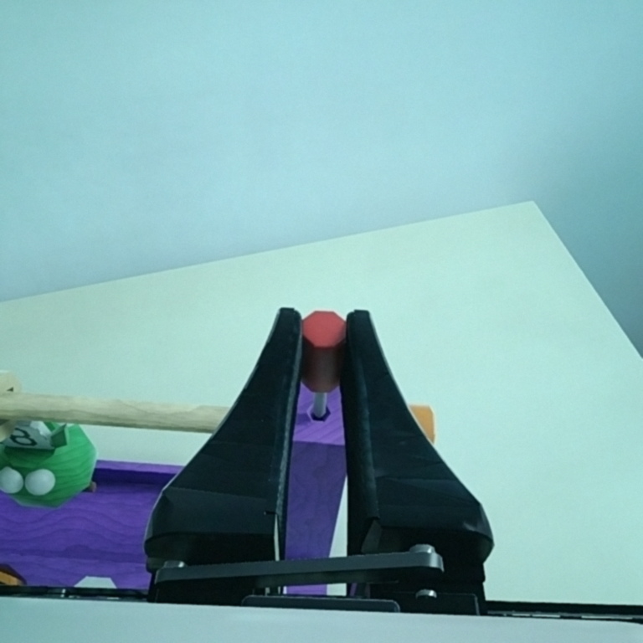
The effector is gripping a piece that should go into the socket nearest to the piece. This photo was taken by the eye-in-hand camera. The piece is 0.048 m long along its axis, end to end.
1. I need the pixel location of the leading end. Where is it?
(319, 414)
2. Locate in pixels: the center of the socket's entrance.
(318, 412)
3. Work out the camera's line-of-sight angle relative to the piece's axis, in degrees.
29
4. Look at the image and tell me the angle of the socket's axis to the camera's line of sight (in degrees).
26
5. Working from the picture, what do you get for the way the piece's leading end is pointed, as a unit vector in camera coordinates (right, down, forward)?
[-0.03, 0.62, 0.79]
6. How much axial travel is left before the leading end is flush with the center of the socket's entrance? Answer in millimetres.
1.7 mm
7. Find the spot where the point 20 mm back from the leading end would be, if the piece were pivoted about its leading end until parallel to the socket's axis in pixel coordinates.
(321, 386)
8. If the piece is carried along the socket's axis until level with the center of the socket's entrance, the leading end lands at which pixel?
(318, 417)
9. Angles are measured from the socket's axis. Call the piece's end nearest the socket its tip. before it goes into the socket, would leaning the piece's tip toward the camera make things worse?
yes
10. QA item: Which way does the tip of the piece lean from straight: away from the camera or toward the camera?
The tip leans 3° toward the camera.
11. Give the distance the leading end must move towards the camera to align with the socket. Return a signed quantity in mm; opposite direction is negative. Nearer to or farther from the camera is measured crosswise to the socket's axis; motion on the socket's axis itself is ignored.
-1.8
